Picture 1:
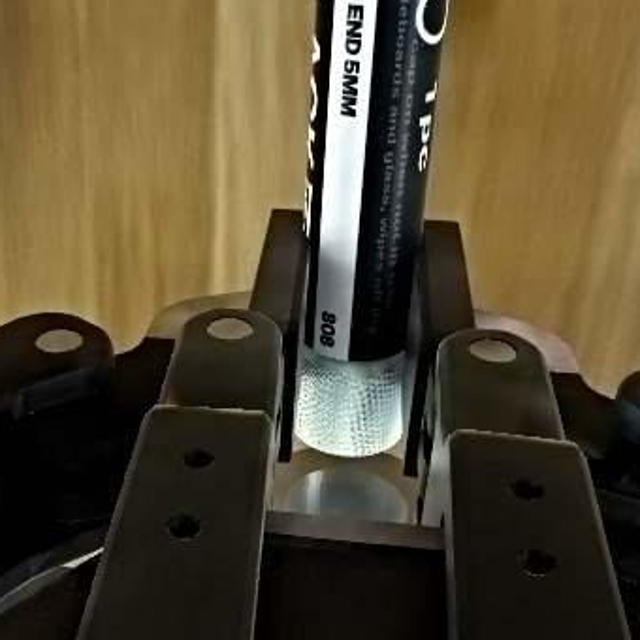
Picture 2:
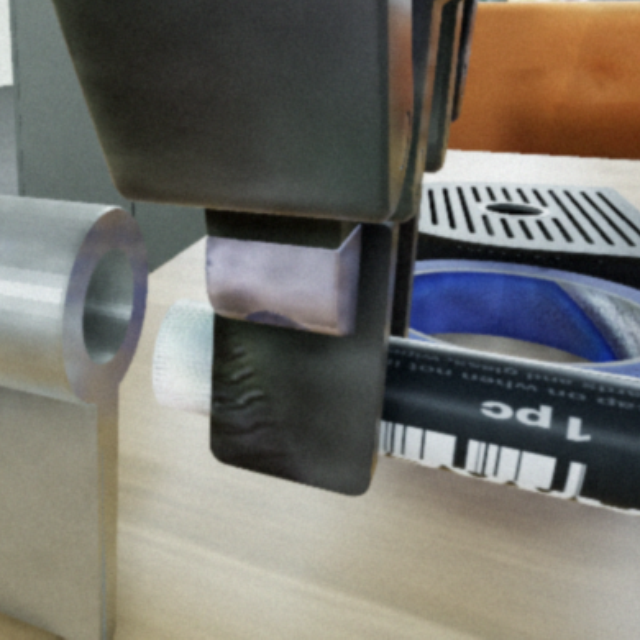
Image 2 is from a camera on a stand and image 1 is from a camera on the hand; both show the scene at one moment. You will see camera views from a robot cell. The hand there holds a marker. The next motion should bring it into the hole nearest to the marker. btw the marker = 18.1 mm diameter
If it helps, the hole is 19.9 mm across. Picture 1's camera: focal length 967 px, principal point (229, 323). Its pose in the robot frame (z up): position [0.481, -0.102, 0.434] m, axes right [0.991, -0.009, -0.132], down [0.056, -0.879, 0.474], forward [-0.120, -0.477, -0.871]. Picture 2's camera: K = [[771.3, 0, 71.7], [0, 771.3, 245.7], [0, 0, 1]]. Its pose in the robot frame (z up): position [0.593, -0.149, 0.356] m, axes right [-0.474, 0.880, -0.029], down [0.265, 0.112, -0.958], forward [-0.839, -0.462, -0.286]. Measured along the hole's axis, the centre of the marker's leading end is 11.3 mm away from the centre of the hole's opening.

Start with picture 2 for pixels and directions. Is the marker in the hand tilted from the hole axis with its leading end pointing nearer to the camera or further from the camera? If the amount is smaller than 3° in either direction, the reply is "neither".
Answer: neither

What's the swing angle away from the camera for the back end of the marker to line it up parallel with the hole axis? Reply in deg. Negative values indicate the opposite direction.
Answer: 0.8

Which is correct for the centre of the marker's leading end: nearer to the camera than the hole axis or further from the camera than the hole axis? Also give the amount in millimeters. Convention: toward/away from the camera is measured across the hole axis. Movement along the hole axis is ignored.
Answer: Further, 3 mm

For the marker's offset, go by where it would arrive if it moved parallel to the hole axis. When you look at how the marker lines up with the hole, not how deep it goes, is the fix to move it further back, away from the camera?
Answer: No

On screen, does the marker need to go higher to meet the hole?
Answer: Yes

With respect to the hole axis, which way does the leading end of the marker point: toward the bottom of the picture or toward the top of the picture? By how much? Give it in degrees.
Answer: Up, 0.8°
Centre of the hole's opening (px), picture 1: (345, 505)
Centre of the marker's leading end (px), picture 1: (346, 424)
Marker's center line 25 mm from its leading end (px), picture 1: (357, 287)
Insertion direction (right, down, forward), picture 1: [0.01, 0.88, 0.48]
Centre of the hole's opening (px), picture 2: (109, 306)
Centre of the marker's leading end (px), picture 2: (173, 351)
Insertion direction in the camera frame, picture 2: [-0.88, -0.11, 0.46]
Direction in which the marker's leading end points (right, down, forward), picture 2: [-0.87, -0.12, 0.48]
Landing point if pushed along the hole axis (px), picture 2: (111, 340)
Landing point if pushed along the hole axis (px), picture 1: (343, 480)

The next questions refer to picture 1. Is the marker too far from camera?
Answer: Yes

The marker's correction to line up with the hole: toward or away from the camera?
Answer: Toward

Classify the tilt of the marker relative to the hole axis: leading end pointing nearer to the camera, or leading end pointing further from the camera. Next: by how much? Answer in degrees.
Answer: Nearer, 0.4°

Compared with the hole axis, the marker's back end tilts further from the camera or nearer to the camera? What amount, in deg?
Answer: Further, 0.4°
